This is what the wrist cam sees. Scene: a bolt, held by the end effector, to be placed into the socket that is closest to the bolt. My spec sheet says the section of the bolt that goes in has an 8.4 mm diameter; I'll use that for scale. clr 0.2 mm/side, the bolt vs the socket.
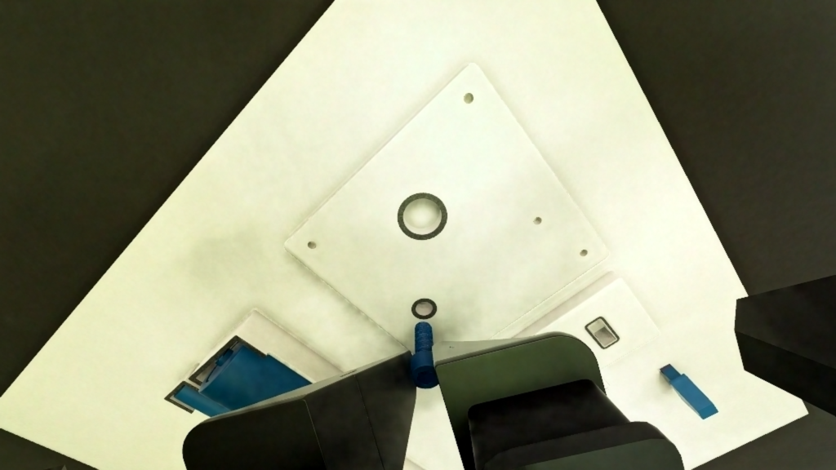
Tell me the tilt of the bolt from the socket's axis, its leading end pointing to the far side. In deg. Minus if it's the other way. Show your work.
If it were straight, the bolt would be seen about 40° from end-on
It's seen about 40° from end-on
Its tail end leans 40 - 40 = 0°
Answer: 0

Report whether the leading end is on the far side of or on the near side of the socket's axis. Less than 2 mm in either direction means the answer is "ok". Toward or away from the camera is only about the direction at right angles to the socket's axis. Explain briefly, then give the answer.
Leading end at [423, 328], socket at [424, 309]
Gap along the axis ≈ 9.7 mm
Pushed straight in, it lands at [422, 315]
Its miss has a component of 6.1 px to the far side
Scale that way ≈ 1.61 px/mm
Offset = 6.1 / 1.61 = 3.8 mm
Answer: far side

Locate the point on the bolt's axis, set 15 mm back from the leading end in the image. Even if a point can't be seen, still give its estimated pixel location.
[425, 351]

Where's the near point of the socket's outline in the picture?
[423, 301]

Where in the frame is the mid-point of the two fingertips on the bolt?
[428, 354]

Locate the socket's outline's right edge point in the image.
[432, 308]

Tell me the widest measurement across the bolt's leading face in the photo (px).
17

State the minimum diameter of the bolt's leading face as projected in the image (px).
14

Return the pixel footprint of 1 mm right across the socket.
2.0

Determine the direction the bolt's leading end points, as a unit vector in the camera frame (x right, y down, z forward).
[-0.03, -0.38, 0.92]

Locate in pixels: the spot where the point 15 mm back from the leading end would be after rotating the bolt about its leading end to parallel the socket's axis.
[425, 351]
